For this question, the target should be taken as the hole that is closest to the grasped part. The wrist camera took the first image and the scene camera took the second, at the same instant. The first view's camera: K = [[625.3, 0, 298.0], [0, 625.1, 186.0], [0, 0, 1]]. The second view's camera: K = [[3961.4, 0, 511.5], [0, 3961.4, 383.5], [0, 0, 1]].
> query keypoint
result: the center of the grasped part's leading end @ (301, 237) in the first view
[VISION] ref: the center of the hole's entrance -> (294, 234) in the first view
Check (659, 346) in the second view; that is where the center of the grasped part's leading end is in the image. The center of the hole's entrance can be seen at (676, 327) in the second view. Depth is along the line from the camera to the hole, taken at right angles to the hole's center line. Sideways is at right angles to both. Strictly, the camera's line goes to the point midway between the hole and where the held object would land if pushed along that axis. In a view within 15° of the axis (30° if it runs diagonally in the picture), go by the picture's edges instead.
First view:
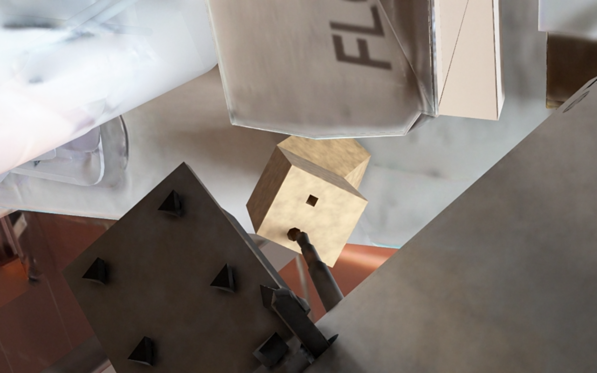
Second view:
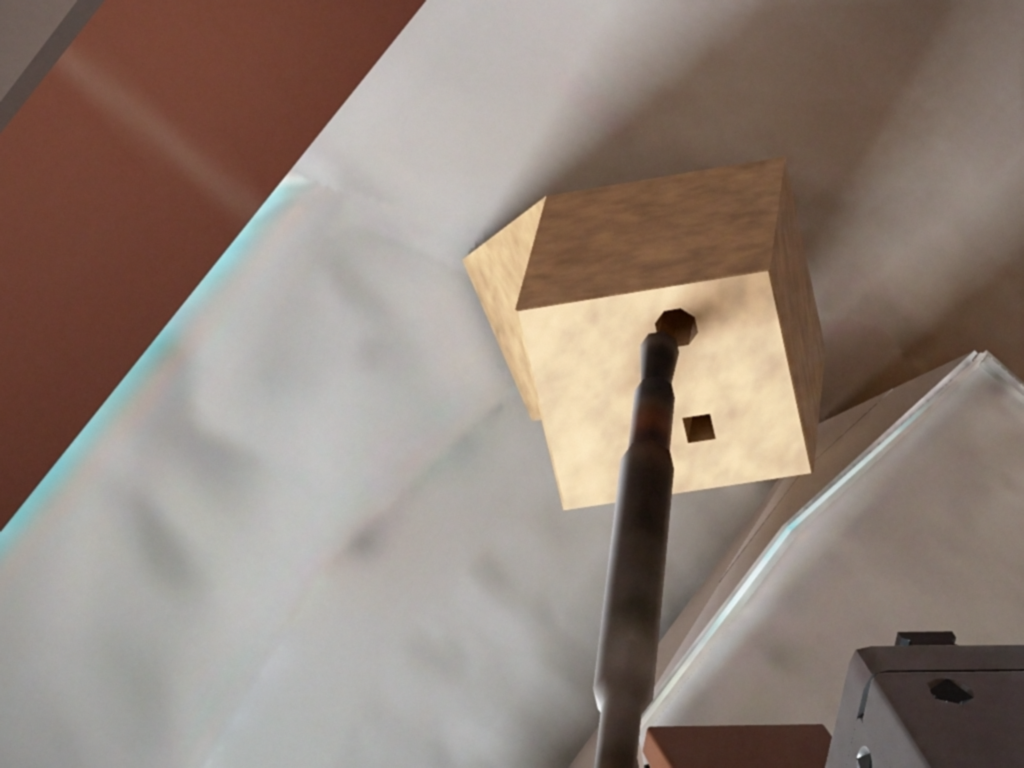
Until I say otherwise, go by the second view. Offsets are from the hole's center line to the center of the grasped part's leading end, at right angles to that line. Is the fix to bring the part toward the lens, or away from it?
Toward the lens, 2.2 mm.
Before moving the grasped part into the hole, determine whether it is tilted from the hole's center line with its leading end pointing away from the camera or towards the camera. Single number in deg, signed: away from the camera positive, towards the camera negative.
0
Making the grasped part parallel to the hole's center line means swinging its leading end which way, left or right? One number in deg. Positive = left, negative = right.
-2
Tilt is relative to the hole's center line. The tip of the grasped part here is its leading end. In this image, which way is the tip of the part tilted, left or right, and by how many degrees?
Left, 2 degrees
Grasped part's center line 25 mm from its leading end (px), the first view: (309, 253)
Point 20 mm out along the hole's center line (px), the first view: (301, 247)
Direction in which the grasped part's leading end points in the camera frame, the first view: [-0.15, -0.23, 0.96]
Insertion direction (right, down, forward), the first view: [-0.17, -0.24, 0.95]
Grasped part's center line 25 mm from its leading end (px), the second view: (653, 406)
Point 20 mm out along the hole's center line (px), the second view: (667, 375)
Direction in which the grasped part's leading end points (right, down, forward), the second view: [0.08, -0.42, 0.90]
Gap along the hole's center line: 4.2 mm
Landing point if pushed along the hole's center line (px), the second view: (661, 336)
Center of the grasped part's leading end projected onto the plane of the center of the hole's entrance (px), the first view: (300, 234)
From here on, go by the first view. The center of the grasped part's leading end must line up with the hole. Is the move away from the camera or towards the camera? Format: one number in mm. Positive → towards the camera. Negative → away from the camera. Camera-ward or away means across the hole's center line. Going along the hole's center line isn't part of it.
1.7
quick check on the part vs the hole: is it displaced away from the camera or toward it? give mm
away from the camera, 1.7 mm
